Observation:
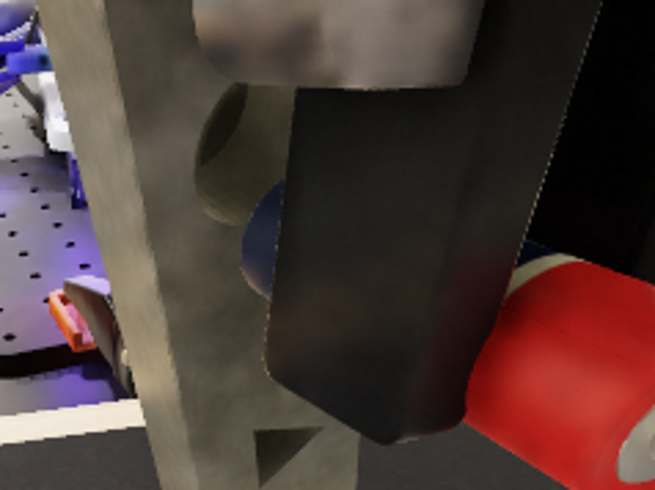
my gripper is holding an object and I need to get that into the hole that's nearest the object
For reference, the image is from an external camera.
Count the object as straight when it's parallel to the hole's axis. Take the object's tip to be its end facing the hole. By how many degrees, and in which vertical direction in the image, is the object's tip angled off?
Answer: 5° down
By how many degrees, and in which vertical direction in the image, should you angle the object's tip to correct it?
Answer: 5° up
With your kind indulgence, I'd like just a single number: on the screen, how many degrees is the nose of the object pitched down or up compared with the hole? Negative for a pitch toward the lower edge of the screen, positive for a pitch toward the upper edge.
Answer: -5°
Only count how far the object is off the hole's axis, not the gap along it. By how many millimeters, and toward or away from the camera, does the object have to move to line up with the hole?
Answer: 1 mm toward the camera.
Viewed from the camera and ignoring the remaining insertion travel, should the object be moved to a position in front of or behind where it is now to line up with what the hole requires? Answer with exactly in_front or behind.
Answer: in_front
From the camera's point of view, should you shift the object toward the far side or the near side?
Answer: The near side
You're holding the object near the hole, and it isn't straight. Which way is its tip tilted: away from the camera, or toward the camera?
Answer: away
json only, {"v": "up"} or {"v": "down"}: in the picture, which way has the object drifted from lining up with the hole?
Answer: {"v": "down"}
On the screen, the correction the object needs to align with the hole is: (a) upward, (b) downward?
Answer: (a) upward
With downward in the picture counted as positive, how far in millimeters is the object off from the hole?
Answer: +6 mm
